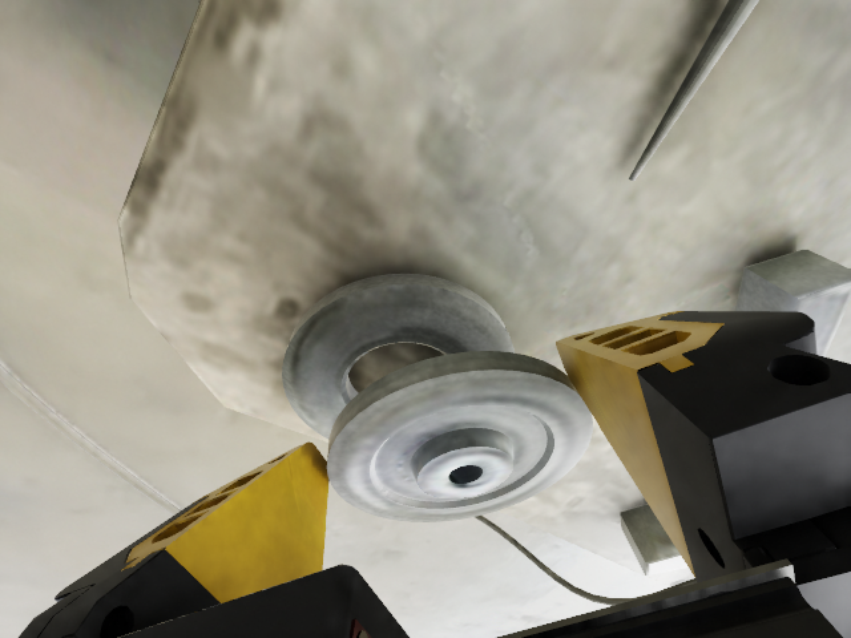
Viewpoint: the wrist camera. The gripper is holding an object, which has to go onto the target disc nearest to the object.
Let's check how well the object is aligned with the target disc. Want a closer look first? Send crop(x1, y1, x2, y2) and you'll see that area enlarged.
crop(190, 118, 710, 638)
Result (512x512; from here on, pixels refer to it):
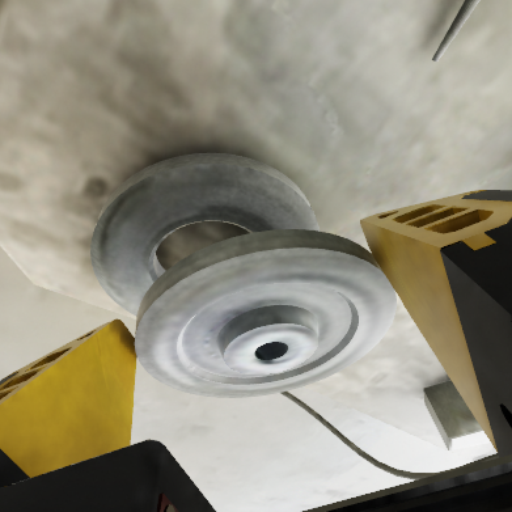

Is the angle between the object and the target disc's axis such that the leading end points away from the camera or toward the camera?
Toward

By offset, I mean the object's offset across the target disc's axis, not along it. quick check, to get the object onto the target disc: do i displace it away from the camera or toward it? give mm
toward the camera, 7 mm

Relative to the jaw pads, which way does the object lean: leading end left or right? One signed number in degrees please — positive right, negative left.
0

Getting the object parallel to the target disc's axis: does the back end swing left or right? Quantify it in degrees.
2° left

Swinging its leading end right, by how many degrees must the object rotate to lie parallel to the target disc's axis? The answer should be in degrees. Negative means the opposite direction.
2
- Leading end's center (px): [264, 319]
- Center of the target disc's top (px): [209, 266]
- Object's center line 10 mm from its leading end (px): [269, 343]
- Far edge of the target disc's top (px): [221, 330]
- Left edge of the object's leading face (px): [139, 340]
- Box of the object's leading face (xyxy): [136, 229, 386, 379]
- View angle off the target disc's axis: 46°
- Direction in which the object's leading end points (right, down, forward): [-0.13, -0.62, 0.77]
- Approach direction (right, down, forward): [-0.09, -0.58, 0.81]
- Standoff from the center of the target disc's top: 0.025 m
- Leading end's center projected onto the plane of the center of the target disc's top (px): [255, 272]
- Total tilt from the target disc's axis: 4°
